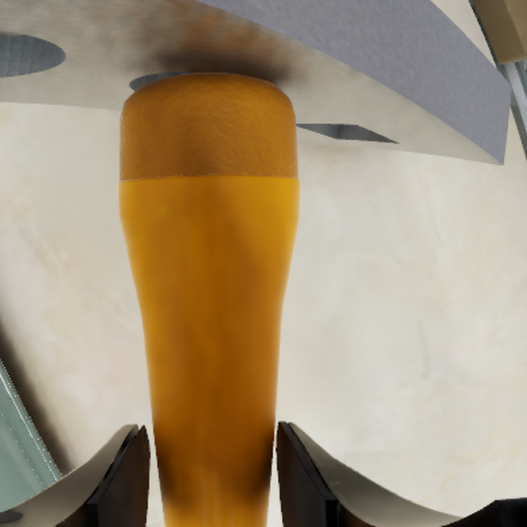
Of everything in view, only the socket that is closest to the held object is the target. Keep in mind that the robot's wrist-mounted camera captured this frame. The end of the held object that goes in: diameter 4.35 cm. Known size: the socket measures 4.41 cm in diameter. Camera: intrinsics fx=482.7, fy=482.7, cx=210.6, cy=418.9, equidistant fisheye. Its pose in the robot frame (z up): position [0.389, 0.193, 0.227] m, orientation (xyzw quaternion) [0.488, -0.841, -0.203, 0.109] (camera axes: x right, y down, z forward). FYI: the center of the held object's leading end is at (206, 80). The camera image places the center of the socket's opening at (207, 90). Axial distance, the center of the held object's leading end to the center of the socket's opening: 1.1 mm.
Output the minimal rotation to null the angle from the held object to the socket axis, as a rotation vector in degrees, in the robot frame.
[0, 0, -6]

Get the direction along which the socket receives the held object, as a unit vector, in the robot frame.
[0.82, -0.57, 0.00]

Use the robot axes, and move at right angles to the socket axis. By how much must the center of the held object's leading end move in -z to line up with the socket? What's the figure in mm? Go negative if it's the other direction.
17.8

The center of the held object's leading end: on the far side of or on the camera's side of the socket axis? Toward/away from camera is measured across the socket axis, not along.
camera's side

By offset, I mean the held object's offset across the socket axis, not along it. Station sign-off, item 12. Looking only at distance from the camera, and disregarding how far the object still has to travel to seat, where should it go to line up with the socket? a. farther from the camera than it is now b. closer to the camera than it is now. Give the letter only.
a

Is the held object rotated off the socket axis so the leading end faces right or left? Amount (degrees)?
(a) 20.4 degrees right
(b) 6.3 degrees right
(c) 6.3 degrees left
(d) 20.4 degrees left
c

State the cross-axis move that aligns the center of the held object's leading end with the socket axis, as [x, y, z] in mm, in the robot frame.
[0.2, 0.3, -17.8]
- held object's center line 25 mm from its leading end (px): (208, 174)
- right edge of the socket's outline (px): (284, 99)
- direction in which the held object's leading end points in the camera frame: [-0.02, -0.89, -0.45]
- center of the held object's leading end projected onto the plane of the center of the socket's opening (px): (207, 76)
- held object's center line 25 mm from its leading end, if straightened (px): (197, 173)
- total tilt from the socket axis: 6.3 degrees
